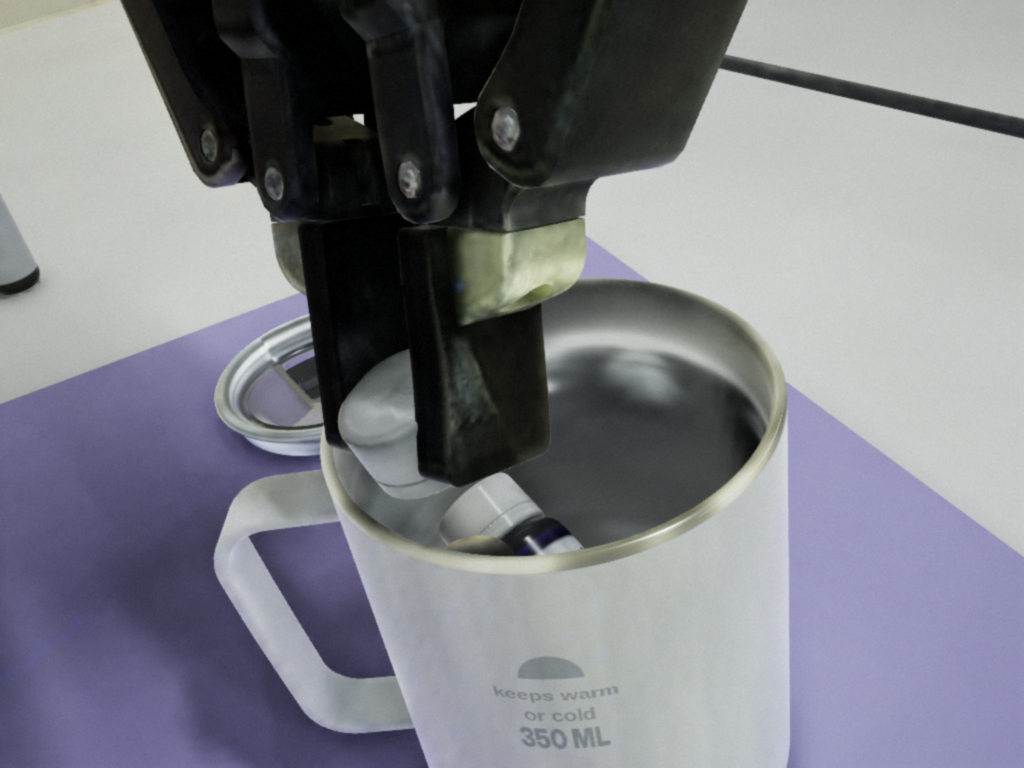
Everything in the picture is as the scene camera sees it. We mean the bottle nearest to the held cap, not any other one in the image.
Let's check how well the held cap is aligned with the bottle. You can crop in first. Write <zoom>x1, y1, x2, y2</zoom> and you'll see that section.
<zoom>250, 330, 610, 690</zoom>
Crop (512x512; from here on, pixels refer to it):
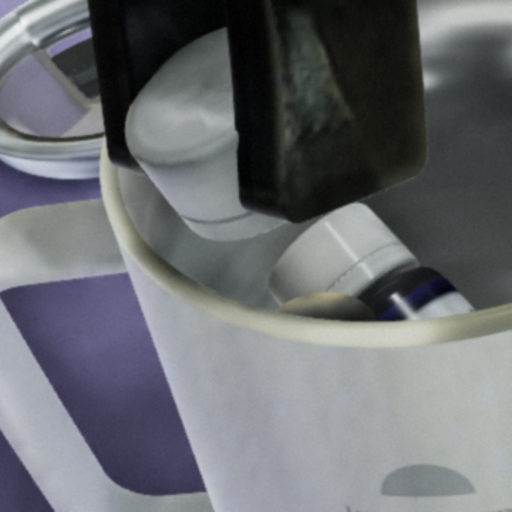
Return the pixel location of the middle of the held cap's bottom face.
(264, 168)
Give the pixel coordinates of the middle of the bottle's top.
(315, 338)
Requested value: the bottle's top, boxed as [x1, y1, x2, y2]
[251, 292, 378, 387]
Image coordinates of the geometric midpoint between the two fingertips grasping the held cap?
(264, 169)
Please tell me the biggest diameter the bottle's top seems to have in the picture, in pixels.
130
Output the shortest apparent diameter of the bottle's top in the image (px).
91
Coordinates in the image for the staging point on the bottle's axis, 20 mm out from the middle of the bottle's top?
(283, 217)
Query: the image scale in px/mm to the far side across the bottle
5.7
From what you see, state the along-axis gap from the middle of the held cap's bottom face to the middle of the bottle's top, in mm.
26.4
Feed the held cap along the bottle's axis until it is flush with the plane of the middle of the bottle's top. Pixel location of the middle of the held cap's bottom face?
(308, 331)
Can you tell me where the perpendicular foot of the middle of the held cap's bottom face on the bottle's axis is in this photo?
(271, 174)
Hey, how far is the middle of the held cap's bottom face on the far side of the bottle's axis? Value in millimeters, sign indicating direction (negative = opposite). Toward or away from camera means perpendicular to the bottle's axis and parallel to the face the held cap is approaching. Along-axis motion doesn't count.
1.4
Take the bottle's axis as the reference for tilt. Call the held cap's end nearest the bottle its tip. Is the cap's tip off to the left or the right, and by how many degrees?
The right, 17°
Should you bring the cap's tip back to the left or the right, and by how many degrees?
The left, 17°
